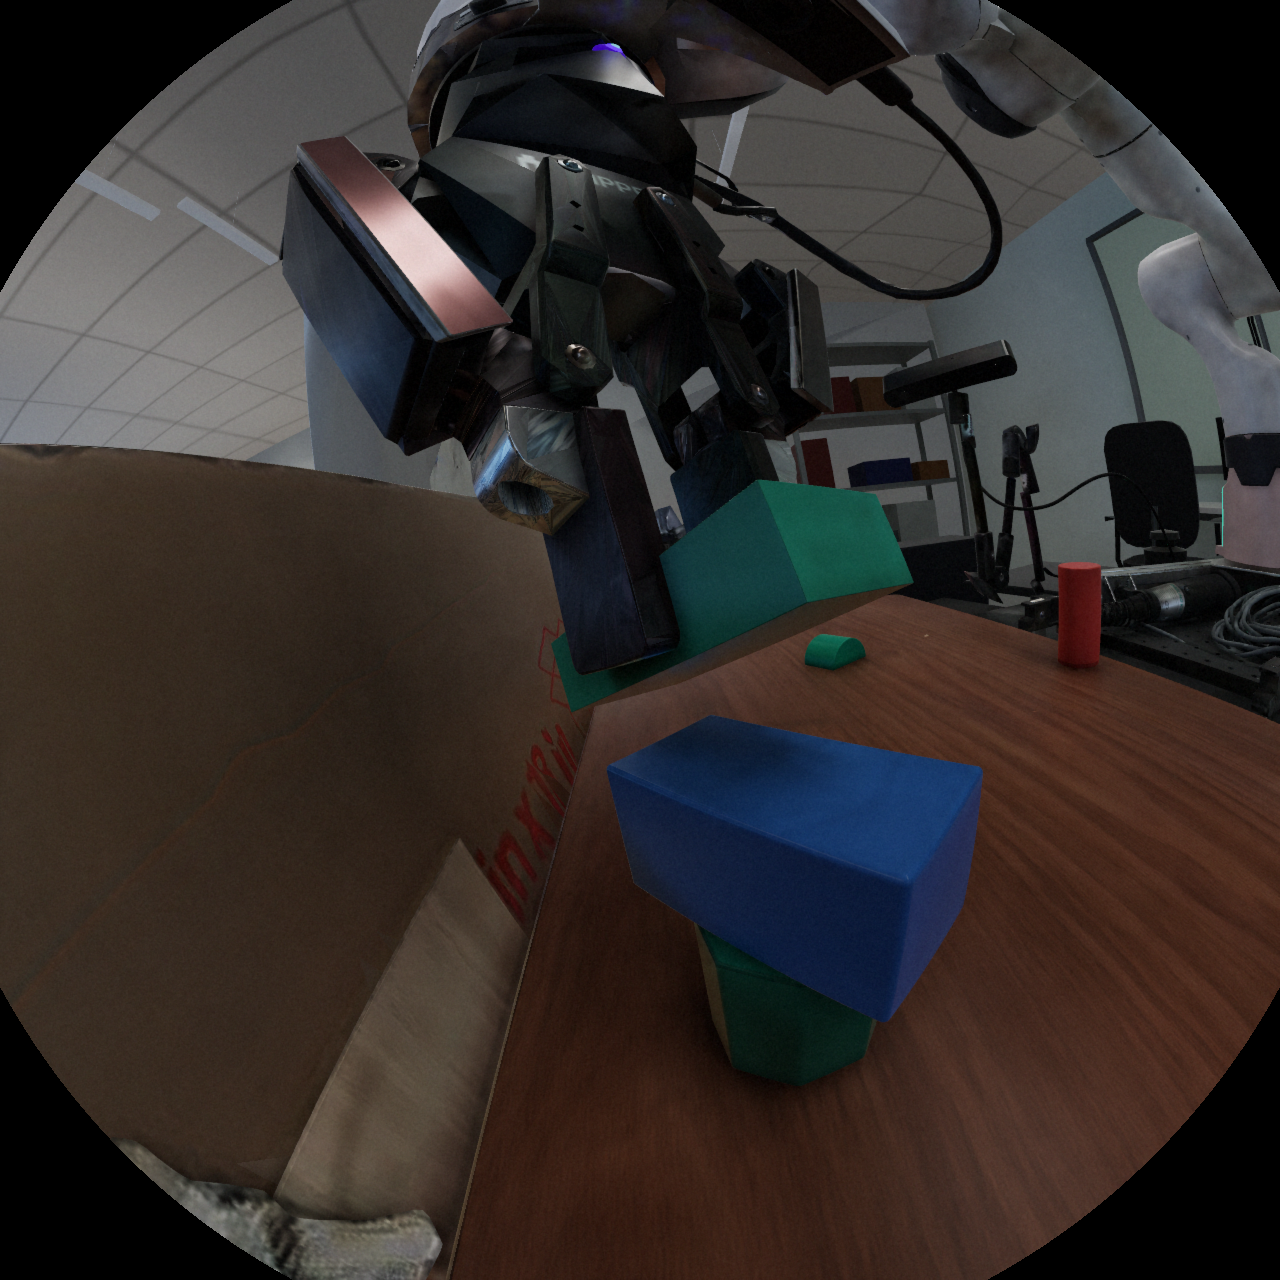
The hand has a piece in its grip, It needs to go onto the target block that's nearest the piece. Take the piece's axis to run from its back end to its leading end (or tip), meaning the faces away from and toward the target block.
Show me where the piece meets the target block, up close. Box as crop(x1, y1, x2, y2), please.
crop(450, 200, 1170, 920)
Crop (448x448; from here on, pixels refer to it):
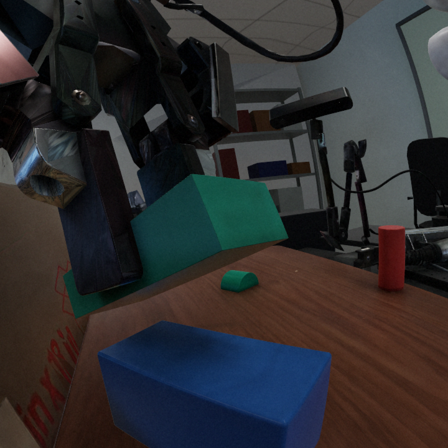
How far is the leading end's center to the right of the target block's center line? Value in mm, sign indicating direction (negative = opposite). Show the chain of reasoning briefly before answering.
Leading end at (167, 285), target block at (205, 355)
Gap along the axis ≈ 17.9 mm
Pushed straight on, it lands at (176, 346)
Its miss has a component of 27.5 px to the left
Scale that way ≈ 3.7 px/mm
Offset = 27.5 / 3.7 = 7.4 mm
Answer: -7.4
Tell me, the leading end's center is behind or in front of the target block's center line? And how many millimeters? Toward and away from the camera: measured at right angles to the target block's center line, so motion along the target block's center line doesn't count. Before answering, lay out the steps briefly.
Leading end at (167, 285), target block at (205, 355)
Gap along the axis ≈ 17.9 mm
Pushed straight on, it lands at (176, 346)
Its miss has a component of 12.8 px away from the viewer
Scale that way ≈ 1.7 px/mm
Offset = 12.8 / 1.7 = 7.5 mm
Answer: 7.5 mm behind
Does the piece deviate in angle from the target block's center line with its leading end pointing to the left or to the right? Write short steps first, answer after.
Leading end at (167, 285)
10 mm back along its center line: (155, 250)
If it were straight, that would be at (162, 248)
The difference has a component of 7.1 px to the left
At about 3.79 px/mm, that's 7.1 / 3.79 = 1.9 mm
Its back end leans asin(1.9 / 10) = 11° that way, so its leading end points to the right
Answer: right
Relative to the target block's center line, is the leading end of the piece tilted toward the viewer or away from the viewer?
toward
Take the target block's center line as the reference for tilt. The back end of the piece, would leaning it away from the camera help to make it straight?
No
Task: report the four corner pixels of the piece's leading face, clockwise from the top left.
(75, 319), (222, 250), (288, 238), (142, 300)
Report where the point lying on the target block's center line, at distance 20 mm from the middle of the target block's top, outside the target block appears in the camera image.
(197, 281)
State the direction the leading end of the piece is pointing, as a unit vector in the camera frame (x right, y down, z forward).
[0.30, 0.94, -0.16]
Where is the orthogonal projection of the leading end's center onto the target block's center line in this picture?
(198, 289)
